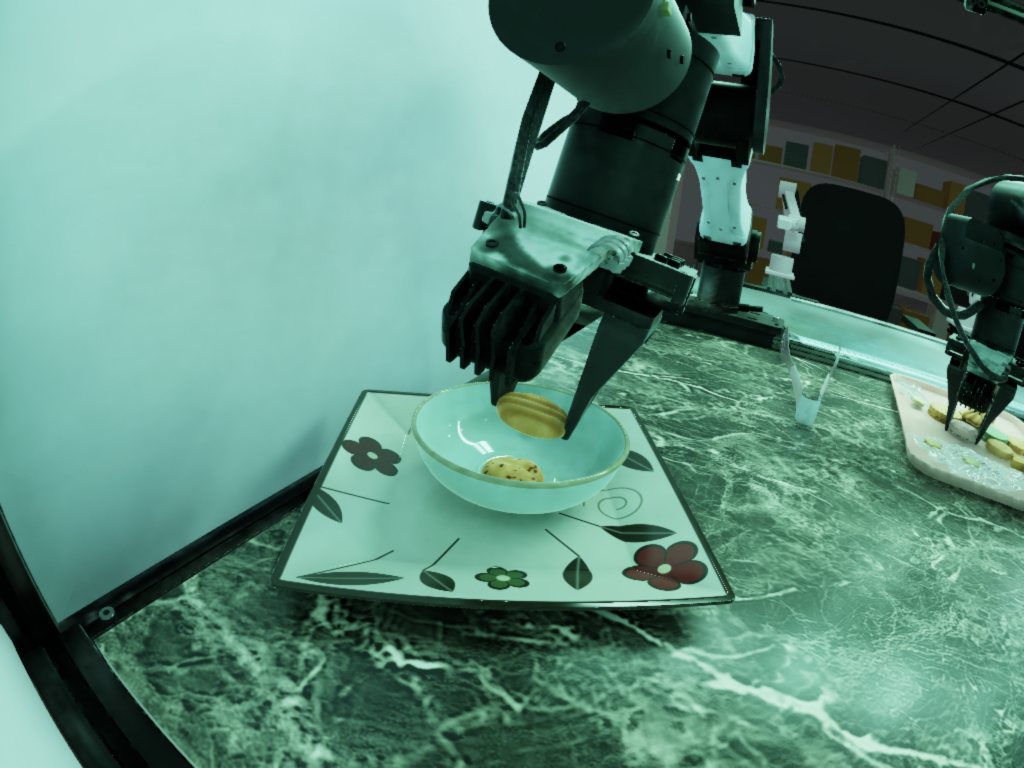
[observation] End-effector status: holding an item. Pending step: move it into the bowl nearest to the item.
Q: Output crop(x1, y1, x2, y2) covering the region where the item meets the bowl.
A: crop(220, 260, 680, 720)
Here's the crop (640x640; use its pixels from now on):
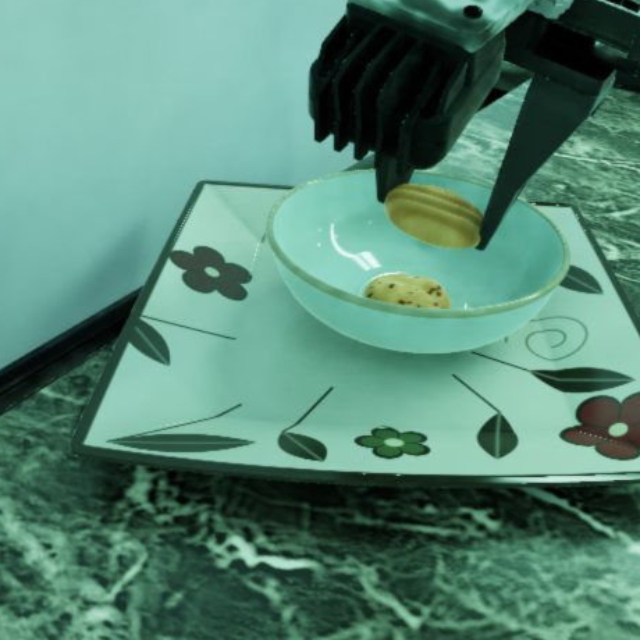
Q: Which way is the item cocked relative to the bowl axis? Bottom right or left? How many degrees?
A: Left, 12°
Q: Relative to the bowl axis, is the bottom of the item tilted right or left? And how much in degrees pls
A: Left, 12°
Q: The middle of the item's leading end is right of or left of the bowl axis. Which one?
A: Right
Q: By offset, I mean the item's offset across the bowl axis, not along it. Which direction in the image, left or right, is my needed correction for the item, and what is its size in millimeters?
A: Left, 4.7 mm
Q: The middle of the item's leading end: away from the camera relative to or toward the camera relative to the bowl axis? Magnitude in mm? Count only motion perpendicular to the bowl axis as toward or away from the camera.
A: Toward, 17.1 mm
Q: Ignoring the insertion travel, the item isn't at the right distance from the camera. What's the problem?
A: It's too close to the camera.
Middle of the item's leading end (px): x=433, y=223
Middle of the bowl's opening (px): x=420, y=229
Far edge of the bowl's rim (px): x=427, y=173
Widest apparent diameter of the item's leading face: 104 px
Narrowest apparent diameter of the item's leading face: 44 px
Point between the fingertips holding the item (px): x=437, y=218
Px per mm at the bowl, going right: 2.5
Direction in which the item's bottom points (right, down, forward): [-0.29, 0.88, 0.38]
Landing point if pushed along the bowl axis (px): x=429, y=250
